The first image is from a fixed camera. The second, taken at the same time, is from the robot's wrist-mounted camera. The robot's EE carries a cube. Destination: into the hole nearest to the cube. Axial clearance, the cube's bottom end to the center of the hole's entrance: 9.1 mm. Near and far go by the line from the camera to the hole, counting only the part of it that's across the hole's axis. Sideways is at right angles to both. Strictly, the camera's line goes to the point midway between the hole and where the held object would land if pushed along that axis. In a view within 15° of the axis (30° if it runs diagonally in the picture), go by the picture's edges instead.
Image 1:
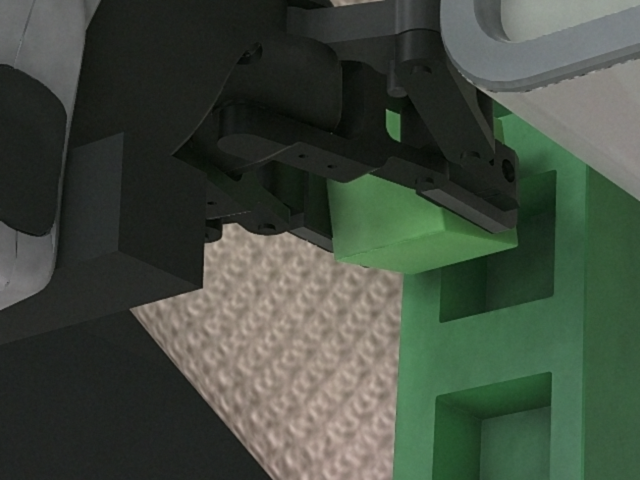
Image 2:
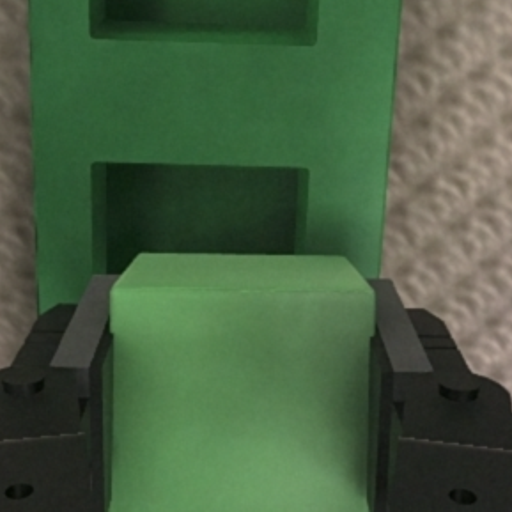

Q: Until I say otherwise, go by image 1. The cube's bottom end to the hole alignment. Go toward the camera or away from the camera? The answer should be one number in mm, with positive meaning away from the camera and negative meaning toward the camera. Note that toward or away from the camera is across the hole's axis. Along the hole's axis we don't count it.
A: -14.2

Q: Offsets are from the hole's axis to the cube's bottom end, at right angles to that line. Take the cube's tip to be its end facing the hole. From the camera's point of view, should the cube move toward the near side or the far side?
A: Toward the near side.

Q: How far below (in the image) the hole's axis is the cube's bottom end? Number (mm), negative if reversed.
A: -5.4

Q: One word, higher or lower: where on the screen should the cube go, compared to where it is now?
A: lower

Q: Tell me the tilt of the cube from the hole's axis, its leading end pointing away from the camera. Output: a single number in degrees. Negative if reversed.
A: 10

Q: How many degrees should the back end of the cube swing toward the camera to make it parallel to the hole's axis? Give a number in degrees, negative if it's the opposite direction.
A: -10

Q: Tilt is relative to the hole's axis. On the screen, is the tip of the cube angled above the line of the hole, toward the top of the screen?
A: Yes

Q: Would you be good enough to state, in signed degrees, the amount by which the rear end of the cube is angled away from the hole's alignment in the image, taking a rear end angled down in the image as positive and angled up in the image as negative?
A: +11°
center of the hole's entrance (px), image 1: [497, 246]
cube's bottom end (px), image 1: [456, 197]
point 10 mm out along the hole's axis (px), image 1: [476, 233]
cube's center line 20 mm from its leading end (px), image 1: [414, 188]
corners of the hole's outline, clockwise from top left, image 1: [444, 200], [556, 168], [553, 296], [438, 323]
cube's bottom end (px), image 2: [240, 357]
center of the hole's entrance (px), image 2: [198, 266]
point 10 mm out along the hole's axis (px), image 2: [196, 289]
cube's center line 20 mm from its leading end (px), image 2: [240, 388]
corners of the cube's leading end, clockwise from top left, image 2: [137, 252], [346, 255], [342, 461], [134, 459]
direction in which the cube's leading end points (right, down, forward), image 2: [-0.02, -0.03, 1.00]
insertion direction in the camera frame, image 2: [-0.03, -0.28, 0.96]
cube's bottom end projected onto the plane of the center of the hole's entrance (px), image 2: [239, 333]
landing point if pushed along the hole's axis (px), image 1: [475, 209]
